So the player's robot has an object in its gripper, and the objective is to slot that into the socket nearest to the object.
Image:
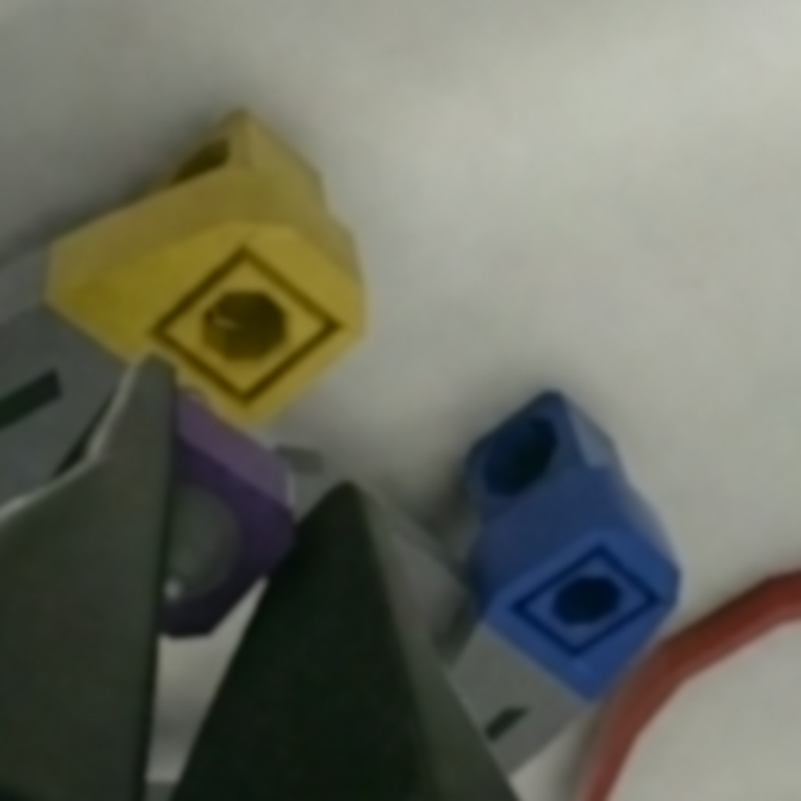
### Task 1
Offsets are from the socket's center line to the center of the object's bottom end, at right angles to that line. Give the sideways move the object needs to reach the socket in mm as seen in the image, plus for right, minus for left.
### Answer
+8 mm

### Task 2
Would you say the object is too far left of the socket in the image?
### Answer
Yes

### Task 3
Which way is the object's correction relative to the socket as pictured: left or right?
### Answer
Right

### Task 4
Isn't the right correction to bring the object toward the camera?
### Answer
No

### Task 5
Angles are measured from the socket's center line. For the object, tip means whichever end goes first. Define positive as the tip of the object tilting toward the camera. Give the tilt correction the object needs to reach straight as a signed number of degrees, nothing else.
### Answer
12

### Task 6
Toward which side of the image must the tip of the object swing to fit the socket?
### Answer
Left
